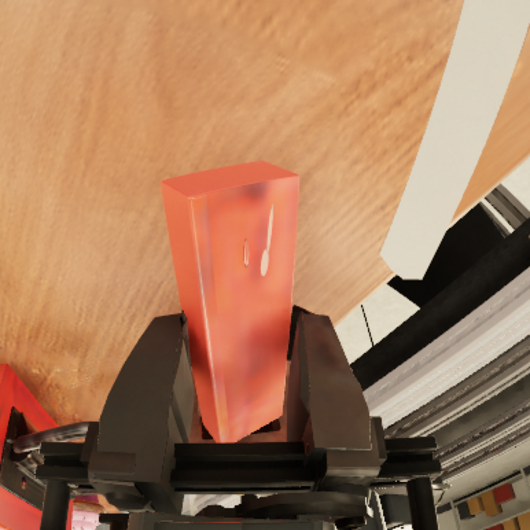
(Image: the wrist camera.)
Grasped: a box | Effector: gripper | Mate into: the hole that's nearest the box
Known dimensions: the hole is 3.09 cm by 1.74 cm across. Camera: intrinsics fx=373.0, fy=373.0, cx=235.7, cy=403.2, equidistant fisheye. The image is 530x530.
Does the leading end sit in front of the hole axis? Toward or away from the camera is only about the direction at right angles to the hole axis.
yes
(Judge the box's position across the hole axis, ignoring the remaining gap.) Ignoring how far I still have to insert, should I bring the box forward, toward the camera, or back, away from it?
I should bring it back.
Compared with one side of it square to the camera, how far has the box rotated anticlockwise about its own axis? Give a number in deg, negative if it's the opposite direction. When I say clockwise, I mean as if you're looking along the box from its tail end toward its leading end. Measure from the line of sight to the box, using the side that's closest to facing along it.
33.7
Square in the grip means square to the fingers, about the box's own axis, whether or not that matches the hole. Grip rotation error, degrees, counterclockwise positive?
+32.5°
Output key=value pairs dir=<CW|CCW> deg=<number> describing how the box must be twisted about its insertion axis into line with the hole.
dir=CW deg=24.8
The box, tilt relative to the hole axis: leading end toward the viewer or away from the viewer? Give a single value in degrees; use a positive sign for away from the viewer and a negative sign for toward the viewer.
-6.5
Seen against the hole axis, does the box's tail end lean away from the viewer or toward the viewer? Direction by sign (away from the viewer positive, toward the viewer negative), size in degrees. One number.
6.5
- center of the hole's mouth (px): (238, 415)
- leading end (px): (242, 420)
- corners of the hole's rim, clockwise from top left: (197, 401), (273, 392), (281, 430), (201, 440)
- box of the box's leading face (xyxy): [201, 392, 282, 450]
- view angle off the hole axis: 28.9°
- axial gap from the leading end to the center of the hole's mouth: 1 mm
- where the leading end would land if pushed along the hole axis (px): (242, 421)
